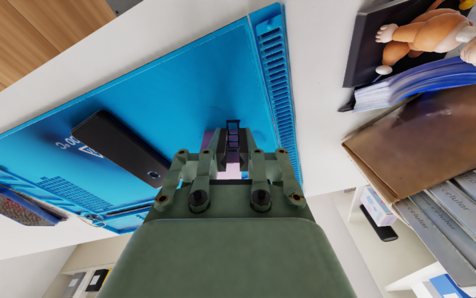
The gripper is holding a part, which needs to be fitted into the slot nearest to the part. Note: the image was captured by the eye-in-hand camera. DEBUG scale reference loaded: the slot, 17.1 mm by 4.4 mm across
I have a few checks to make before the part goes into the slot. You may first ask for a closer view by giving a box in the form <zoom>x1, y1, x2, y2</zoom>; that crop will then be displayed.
<zoom>170, 90, 270, 190</zoom>
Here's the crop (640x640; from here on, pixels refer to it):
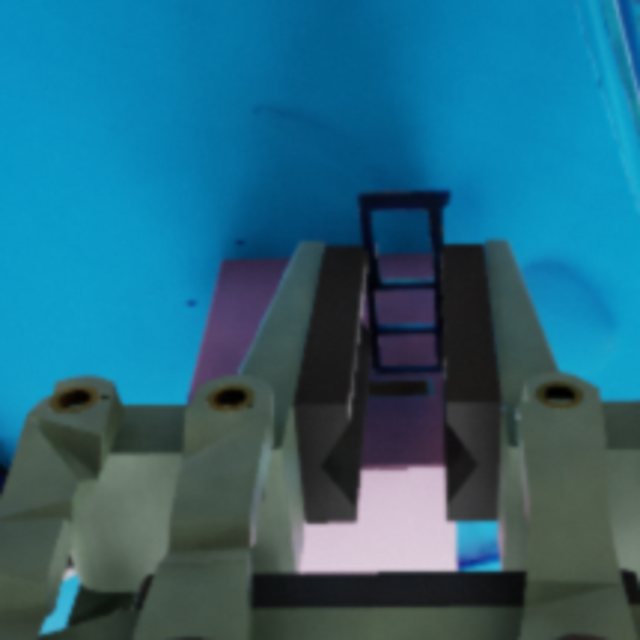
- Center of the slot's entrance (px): [384, 389]
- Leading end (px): [408, 372]
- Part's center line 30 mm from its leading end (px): [399, 232]
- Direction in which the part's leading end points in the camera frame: [0.04, 0.80, 0.59]
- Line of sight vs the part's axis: 54°
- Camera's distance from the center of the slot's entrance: 19.2 cm
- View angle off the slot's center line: 48°
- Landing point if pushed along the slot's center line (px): [410, 395]
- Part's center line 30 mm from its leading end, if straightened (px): [401, 241]
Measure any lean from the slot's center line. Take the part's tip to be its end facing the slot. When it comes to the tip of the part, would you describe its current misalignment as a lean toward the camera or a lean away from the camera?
Toward
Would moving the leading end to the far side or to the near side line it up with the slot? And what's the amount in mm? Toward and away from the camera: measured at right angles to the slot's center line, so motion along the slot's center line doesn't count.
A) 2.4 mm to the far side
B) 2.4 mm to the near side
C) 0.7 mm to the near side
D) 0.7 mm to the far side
A
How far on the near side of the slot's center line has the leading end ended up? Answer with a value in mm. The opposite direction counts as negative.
2.4
